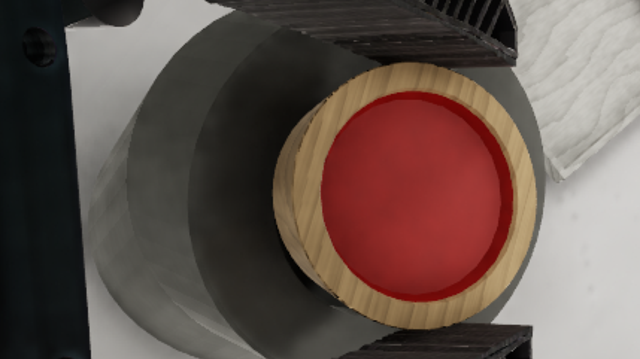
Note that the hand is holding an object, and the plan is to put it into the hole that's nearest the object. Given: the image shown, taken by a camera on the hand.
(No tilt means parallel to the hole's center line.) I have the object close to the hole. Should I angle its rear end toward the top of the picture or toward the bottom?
Bottom
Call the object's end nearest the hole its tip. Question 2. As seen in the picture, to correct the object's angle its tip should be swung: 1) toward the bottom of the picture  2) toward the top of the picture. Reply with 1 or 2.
2
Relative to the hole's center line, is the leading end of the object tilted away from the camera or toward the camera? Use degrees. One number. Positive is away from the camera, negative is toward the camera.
6
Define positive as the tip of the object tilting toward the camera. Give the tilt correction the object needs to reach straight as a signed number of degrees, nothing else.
6
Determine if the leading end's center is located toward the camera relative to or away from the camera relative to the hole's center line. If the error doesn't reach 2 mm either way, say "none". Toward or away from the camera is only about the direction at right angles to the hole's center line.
Toward
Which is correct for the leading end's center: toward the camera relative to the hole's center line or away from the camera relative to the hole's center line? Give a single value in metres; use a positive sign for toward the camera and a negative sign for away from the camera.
0.010
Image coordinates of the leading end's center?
[382, 197]
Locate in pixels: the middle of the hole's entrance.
[396, 199]
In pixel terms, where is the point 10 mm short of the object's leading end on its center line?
[408, 197]
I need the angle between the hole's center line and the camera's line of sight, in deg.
34
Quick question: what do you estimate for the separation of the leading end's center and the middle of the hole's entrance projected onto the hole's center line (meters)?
0.010
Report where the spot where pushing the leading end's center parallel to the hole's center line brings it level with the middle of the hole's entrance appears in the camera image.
[357, 190]
